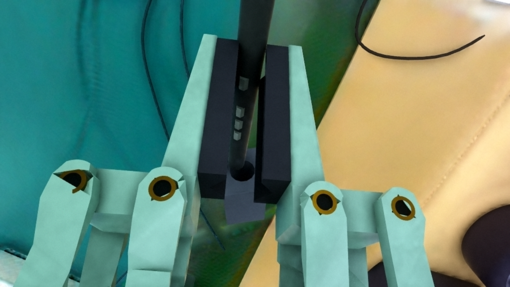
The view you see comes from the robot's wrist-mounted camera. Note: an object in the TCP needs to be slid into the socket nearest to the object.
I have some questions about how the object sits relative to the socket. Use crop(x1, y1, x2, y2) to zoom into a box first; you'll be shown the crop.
crop(200, 100, 300, 200)
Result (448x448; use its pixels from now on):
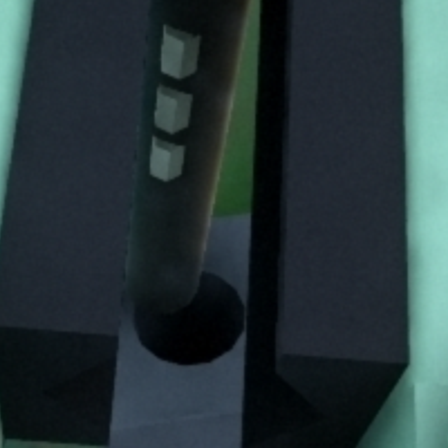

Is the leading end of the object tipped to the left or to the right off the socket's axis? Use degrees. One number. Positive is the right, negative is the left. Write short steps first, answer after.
Leading end at (159, 285)
50 mm back along its center line: (189, 64)
If it were straight, that would be at (143, 25)
The difference has a component of 44.0 px to the right
At about 9.43 px/mm, that's 44.0 / 9.43 = 4.7 mm
Its tail end leans asin(4.7 / 50) = 5° that way, so its leading end points to the left
Answer: -5

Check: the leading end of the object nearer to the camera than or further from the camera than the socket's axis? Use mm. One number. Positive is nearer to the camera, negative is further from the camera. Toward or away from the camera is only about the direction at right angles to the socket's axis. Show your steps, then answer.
Leading end at (159, 285), socket at (189, 316)
Gap along the axis ≈ 0.8 mm
Pushed straight in, it lands at (160, 288)
Its miss has a component of 29.5 px further from the camera
Scale that way ≈ 6.12 px/mm
Offset = 29.5 / 6.12 = 4.8 mm
Answer: -4.8

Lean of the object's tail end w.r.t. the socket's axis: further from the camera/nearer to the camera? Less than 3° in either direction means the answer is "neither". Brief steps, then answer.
If it were straight, the object would be seen about 34° from end-on
It's seen about 28° from end-on
Its tail end leans 34 - 28 = 6° nearer to the camera, so its leading end points further from the camera
Answer: nearer

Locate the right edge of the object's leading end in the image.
(198, 284)

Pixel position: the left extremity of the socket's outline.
(132, 319)

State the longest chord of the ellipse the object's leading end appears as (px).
77

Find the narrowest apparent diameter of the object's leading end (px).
67

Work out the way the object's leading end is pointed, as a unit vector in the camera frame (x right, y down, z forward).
[-0.12, 0.52, 0.84]
